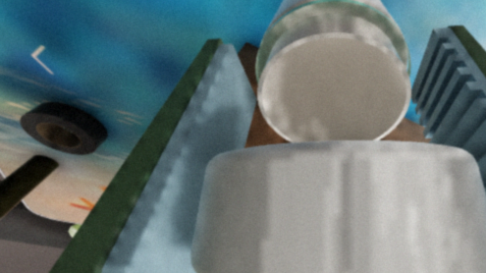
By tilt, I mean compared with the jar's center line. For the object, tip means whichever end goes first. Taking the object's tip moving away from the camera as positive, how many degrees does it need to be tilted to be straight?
29°
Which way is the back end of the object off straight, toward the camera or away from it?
Away from the camera, by 29°.
